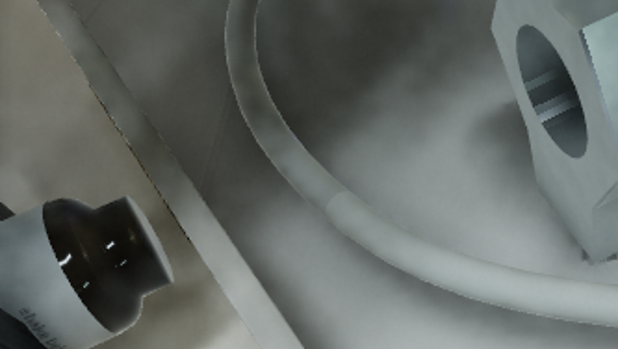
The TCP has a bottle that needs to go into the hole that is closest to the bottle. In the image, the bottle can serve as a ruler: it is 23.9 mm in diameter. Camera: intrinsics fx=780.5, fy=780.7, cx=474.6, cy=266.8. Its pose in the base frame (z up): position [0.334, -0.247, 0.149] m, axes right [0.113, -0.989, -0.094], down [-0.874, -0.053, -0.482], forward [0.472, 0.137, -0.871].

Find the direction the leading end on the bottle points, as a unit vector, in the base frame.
[0.56, -0.83, -0.03]
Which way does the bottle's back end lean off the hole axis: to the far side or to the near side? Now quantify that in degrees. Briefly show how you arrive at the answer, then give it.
Leading end at (149, 239)
20 mm back along its center line: (30, 293)
If it were straight, that would be at (32, 293)
The difference has a component of 1.1 px to the near side
At about 2.27 px/mm, that's 1.1 / 2.27 = 0.5 mm
Its back end leans asin(0.5 / 20) = 1° that way, so its leading end points to the far side
=> 1° to the near side
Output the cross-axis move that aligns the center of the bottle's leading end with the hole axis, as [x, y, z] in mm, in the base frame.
[-3.6, -2.4, -4.4]
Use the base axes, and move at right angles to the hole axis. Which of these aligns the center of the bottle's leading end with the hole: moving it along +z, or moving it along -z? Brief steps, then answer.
Move toward the bottom of the picture ≈ 6.1 mm, along [-0.65, -0.43, -0.63]
Move to the far side ≈ 0.7 mm, along [0.52, 0.35, -0.78]
z: 6.1 × -0.63 + 0.7 × -0.78 = -4.4 mm
=> -z
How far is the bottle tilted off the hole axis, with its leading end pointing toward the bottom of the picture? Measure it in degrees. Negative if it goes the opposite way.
1
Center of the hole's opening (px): (550, 93)
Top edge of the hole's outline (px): (521, 26)
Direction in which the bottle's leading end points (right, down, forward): [0.88, -0.43, 0.17]
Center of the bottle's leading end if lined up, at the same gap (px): (168, 272)
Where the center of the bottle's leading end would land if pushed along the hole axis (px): (538, 61)
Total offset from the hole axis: 6.2 mm
